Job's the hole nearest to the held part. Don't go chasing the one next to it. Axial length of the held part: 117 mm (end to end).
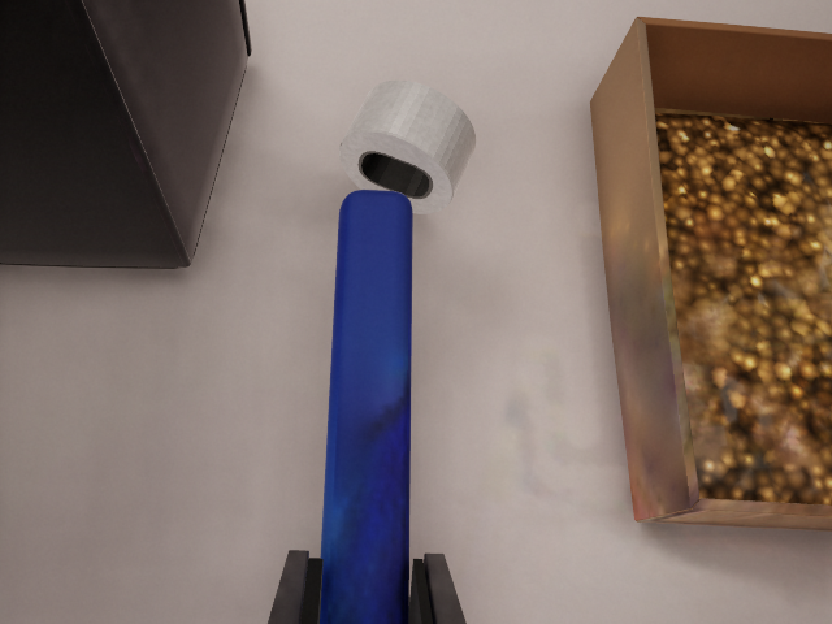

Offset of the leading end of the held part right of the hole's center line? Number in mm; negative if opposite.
-2.1

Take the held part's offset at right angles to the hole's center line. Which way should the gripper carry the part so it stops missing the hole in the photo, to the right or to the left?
It should carry it to the right.

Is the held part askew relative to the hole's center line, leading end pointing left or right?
Left

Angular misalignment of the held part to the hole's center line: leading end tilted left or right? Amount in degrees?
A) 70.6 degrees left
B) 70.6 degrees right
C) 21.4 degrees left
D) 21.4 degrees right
C

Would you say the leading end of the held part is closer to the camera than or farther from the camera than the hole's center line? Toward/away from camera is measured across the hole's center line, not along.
Closer
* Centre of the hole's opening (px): [395, 175]
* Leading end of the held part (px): [376, 195]
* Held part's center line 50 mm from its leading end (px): [370, 380]
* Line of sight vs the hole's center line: 57.6 degrees
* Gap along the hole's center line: 9.4 mm
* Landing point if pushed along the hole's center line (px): [390, 167]
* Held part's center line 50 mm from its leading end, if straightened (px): [292, 362]
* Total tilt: 21.6 degrees
